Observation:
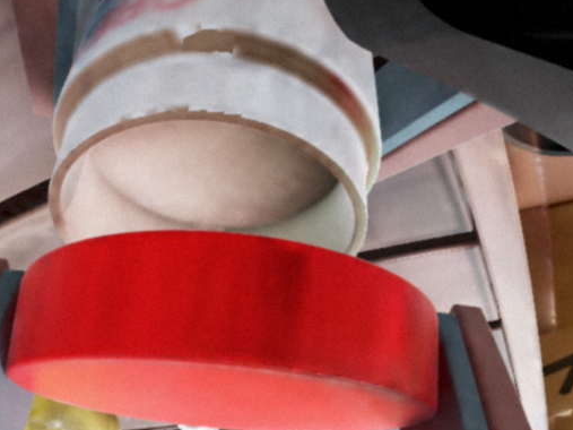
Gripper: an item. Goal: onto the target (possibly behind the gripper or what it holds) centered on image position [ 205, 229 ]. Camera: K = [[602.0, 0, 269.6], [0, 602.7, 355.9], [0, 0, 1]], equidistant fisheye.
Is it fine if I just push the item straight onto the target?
Not yet. Tilt the item's rear end 11° toward the viewer, pivoting on its leading end. Move the item 4.6 mm to the left and 5.5 mm away from the viewer. Then push it straight on.
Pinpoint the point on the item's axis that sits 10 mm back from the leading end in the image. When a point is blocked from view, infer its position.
[221, 388]
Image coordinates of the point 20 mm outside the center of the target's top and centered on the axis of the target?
[192, 344]
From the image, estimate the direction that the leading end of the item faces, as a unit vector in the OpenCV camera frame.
[0.07, -0.97, 0.23]
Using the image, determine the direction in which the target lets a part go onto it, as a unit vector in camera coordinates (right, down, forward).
[0.04, -0.91, 0.41]
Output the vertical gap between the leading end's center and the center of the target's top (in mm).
17.9
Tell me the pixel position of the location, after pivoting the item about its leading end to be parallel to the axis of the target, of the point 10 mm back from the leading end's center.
[222, 385]
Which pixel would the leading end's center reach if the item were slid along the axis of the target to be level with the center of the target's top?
[237, 211]
